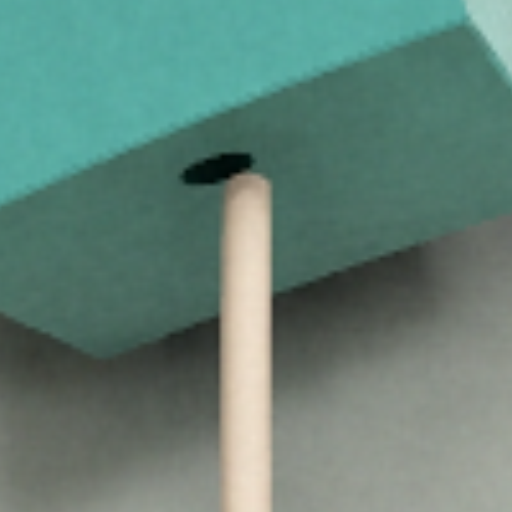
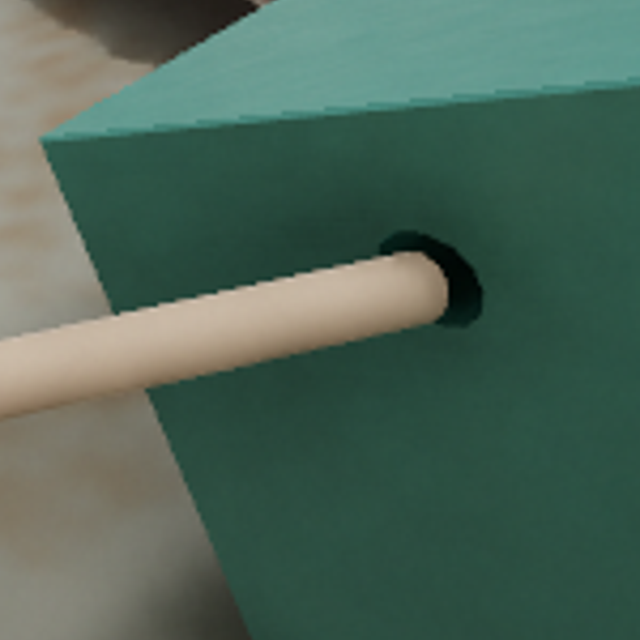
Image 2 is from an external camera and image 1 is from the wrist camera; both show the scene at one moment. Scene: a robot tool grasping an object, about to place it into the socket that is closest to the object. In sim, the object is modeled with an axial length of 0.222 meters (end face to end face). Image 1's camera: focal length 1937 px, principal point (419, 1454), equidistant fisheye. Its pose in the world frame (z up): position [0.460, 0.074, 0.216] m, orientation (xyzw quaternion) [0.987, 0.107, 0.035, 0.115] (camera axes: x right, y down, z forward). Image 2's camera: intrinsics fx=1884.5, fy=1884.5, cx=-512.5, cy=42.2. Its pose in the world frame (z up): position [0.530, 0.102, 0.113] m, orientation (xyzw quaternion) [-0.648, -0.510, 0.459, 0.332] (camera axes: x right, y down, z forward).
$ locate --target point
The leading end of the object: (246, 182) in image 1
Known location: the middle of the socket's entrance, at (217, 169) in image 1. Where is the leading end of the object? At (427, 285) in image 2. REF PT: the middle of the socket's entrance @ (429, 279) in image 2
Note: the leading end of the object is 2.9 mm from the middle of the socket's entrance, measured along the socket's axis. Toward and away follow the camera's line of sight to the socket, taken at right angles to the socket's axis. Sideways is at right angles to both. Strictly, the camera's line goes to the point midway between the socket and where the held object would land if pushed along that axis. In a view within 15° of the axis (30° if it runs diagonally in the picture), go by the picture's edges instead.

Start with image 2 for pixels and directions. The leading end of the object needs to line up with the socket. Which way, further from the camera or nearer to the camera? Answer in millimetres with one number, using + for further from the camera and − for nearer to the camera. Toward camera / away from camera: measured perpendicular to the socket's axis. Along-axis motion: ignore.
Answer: 3
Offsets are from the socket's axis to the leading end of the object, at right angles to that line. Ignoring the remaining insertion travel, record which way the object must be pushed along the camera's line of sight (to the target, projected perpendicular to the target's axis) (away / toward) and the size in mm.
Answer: Away, 3 mm
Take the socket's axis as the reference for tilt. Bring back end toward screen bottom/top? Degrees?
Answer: Toward screen bottom, 17°
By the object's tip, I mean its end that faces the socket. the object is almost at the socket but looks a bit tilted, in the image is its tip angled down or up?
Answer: its tip is angled down.
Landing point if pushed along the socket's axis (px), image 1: (238, 155)
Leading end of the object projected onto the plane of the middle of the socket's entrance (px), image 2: (458, 262)
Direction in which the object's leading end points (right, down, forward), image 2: [0.95, -0.16, 0.27]
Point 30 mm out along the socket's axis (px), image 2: (78, 526)
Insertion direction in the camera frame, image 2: [0.83, -0.39, 0.40]
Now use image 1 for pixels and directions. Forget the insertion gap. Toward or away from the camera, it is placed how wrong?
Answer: Too much toward the camera
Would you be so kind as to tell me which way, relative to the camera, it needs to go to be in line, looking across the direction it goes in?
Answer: Away from the camera
